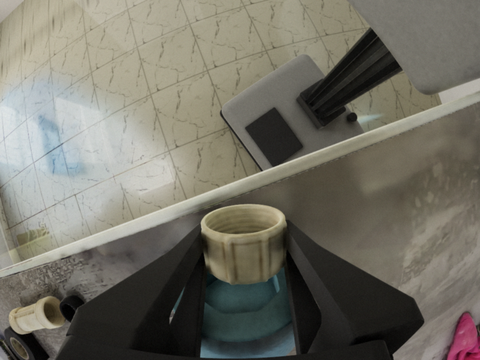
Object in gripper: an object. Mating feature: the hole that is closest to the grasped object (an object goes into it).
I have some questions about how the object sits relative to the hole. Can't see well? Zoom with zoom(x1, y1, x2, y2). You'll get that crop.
zoom(150, 150, 340, 340)
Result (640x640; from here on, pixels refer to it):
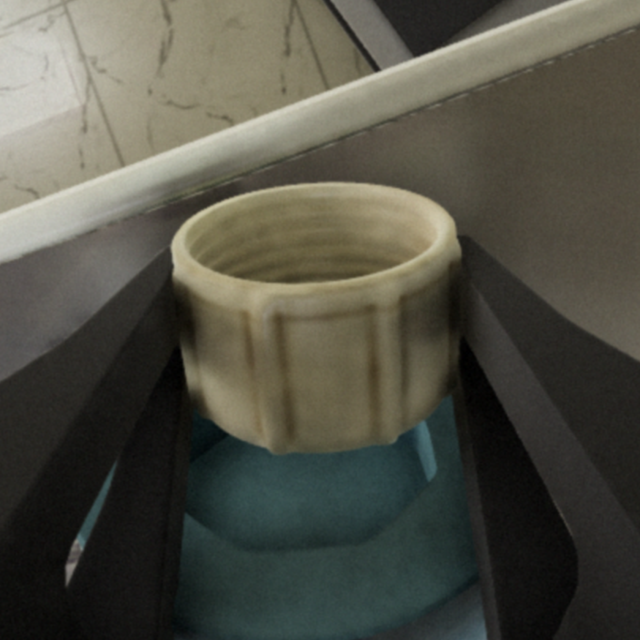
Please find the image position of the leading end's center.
(324, 385)
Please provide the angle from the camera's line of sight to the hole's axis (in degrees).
46.2°
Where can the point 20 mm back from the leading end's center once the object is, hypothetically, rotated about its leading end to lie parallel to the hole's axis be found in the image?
(315, 269)
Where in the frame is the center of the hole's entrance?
(298, 449)
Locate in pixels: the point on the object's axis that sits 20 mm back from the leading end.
(315, 261)
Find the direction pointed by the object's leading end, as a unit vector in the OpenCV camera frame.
[0.07, 0.97, 0.22]
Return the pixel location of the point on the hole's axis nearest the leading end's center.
(291, 384)
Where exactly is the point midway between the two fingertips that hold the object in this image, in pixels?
(318, 274)
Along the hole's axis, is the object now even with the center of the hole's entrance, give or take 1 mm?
No
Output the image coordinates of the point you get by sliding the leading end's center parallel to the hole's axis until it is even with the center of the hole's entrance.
(328, 450)
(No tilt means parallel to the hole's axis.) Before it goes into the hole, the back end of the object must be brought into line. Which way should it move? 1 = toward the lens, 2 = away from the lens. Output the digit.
1
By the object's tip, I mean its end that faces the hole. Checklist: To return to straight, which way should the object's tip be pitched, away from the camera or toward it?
The tip should be pitched 6.9° away from the camera.
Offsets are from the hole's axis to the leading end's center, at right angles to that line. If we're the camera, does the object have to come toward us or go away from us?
away from us
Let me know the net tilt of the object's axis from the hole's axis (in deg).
6.9°
